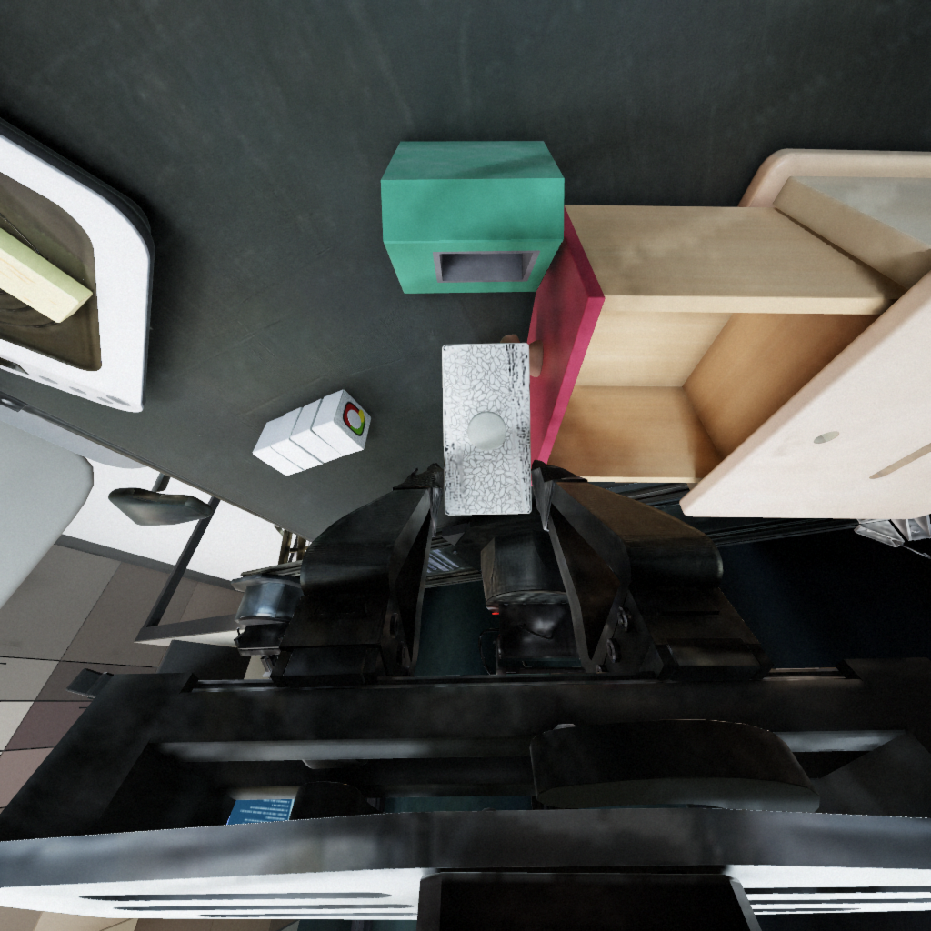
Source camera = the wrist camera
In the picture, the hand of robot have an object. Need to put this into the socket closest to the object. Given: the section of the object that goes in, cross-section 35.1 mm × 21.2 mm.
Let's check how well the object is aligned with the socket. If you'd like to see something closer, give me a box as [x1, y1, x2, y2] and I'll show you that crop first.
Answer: [340, 100, 730, 490]
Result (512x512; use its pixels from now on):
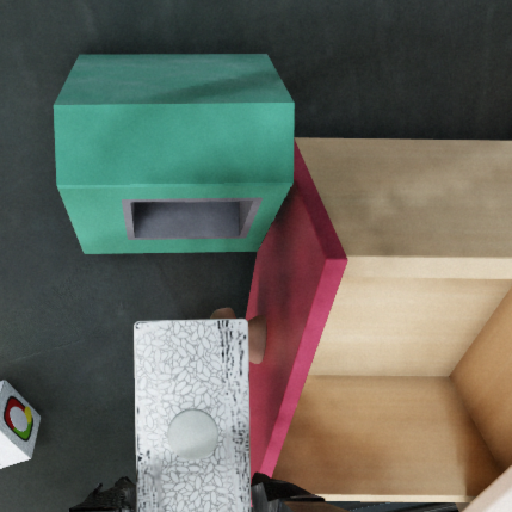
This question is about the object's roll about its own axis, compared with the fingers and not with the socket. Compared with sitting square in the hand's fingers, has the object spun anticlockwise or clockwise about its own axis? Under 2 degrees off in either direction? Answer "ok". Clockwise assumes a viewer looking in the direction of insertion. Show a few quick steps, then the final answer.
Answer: Across its leading end, its midline runs from (136,329) to (242,326)
Square in the fingers, that would run from (136,329) to (242,326)
So it's rolled about 0°
=> ok
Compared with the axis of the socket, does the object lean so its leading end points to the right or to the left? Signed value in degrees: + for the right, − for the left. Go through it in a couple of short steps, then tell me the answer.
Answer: Leading end at (189,327)
50 mm back along its center line: (192,479)
If it were straight, that would be at (191,479)
The difference has a component of 0.5 px to the right
At about 2.96 px/mm, that's 0.5 / 2.96 = 0.2 mm
Its back end leans asin(0.2 / 50) = 0° that way
=> 0
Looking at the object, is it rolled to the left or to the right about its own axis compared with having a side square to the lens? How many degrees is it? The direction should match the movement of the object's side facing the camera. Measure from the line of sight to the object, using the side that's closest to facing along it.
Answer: Right, 3 degrees
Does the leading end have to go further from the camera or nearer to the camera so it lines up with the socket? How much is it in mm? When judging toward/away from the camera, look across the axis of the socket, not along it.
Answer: Nearer, 2.4 mm
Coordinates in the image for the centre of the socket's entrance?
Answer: (189,220)
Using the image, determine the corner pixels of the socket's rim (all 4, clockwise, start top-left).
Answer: (130,202), (253,200), (239,236), (134,237)
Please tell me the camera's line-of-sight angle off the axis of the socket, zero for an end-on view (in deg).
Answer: 64 degrees
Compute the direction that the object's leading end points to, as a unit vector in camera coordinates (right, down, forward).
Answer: [-0.02, -1.00, -0.10]
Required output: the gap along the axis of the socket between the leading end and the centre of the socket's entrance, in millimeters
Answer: 32.3 mm
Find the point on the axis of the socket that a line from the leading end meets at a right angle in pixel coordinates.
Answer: (190,325)
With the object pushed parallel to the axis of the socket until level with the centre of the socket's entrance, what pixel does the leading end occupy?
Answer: (187,224)
